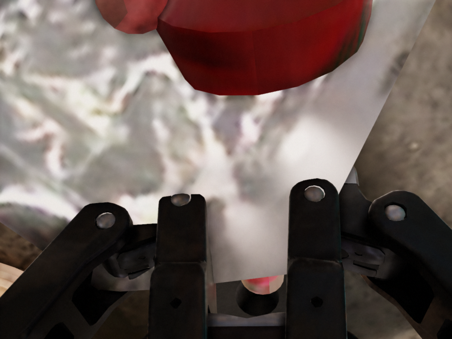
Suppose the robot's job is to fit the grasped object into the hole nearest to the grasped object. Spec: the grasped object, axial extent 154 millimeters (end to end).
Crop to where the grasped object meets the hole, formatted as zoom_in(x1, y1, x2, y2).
zoom_in(220, 219, 340, 339)
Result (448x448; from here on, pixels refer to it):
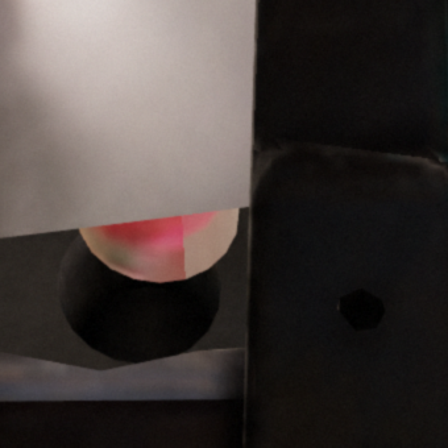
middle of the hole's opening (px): [138, 285]
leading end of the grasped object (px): [157, 211]
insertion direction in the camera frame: [0.11, 0.57, 0.81]
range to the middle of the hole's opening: 27.7 cm
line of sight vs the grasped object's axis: 30.8°
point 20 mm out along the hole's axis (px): [128, 227]
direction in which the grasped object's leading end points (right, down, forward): [0.10, 0.67, 0.74]
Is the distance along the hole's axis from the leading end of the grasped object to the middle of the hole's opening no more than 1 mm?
no
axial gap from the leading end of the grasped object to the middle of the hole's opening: 40.8 mm
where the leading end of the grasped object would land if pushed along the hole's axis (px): [173, 334]
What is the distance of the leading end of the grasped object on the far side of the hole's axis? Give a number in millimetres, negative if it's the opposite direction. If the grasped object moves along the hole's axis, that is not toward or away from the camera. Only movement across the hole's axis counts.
-7.5
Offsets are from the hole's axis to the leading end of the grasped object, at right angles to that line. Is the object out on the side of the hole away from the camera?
No
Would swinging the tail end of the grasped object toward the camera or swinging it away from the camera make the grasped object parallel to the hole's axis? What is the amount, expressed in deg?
toward, 7.2°
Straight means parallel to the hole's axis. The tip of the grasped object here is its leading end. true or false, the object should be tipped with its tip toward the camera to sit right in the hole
false
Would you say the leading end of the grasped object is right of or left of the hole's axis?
right
